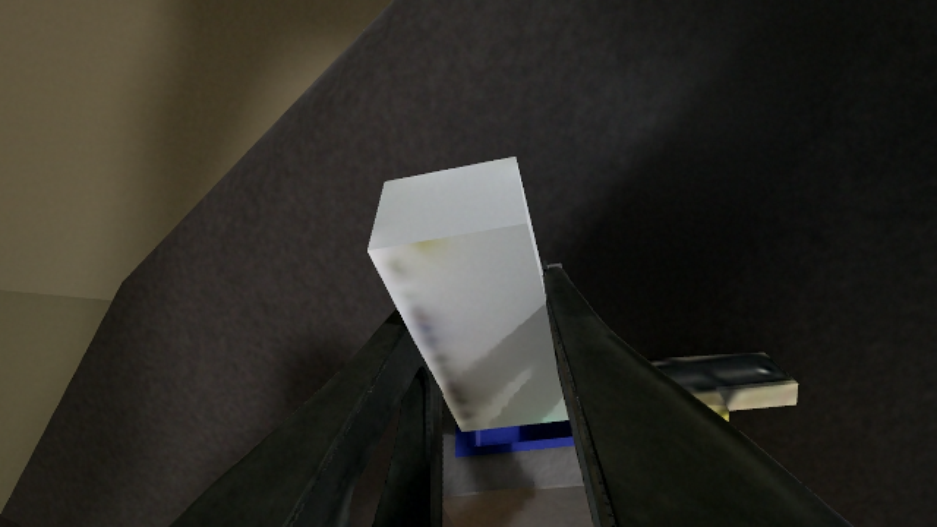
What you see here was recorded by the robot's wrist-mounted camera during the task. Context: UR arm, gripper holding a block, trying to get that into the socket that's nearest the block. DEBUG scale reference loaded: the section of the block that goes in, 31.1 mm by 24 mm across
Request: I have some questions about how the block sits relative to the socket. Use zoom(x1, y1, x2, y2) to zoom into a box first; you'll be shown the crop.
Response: zoom(380, 17, 890, 527)
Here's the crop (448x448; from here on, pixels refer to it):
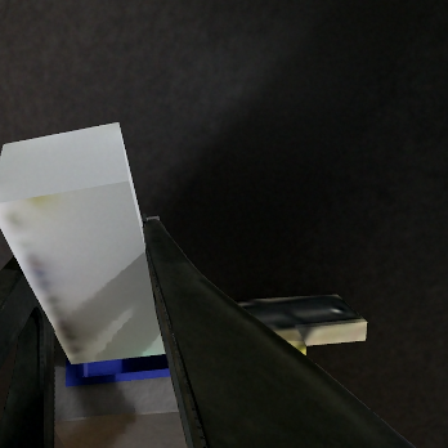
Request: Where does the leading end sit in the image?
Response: (116, 324)
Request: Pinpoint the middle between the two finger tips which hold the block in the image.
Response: (93, 246)
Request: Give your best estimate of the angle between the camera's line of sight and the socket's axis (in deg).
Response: 33
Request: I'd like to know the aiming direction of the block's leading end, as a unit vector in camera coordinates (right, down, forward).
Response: [0.21, 0.73, 0.65]
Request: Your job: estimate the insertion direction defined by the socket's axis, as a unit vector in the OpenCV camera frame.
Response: [0.21, 0.75, 0.63]
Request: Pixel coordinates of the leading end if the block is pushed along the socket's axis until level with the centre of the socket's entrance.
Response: (123, 350)
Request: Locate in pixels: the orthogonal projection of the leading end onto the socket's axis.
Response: (112, 315)
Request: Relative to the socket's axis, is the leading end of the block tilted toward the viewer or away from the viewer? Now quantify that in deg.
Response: 2° away
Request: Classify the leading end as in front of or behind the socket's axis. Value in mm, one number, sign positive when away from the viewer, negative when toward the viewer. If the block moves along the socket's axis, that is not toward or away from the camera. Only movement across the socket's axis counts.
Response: -4
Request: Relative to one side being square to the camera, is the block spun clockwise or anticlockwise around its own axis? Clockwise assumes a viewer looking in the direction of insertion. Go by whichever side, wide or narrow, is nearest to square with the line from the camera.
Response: Clockwise
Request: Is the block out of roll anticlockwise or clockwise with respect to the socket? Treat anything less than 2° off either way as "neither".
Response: neither
